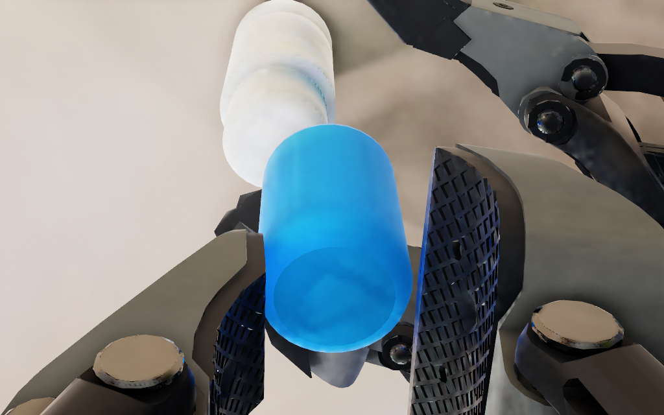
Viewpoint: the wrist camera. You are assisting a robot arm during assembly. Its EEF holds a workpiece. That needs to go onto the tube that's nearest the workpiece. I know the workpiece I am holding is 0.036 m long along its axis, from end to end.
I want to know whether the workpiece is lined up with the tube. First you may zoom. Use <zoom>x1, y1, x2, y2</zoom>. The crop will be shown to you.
<zoom>190, 0, 570, 380</zoom>
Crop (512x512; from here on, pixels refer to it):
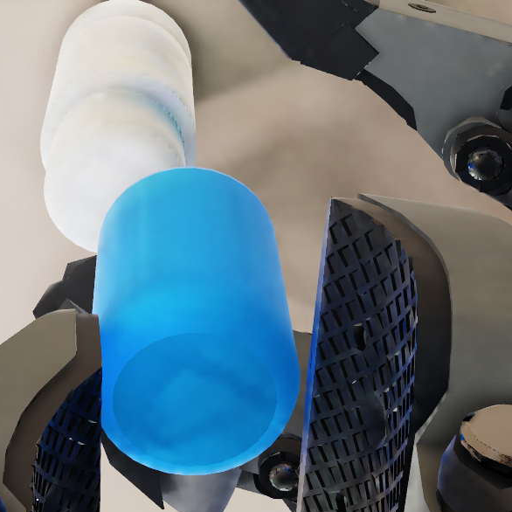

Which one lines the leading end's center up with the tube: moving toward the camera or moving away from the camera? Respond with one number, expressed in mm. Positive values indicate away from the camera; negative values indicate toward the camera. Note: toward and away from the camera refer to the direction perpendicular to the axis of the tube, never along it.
0.6

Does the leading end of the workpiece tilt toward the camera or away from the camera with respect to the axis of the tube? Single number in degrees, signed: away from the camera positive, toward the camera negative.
1

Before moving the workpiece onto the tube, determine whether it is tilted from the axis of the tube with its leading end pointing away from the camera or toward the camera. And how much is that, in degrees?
away, 1°

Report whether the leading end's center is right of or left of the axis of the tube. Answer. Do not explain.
right

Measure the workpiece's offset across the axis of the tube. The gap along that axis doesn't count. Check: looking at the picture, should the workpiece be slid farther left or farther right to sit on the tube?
Farther left
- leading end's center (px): [187, 247]
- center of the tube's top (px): [115, 196]
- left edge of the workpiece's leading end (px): [98, 245]
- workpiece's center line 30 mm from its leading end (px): [193, 370]
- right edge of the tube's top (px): [187, 197]
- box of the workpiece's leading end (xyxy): [98, 166, 275, 321]
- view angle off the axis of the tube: 27°
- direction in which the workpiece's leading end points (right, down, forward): [-0.03, -0.50, 0.87]
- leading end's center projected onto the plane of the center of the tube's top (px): [184, 194]
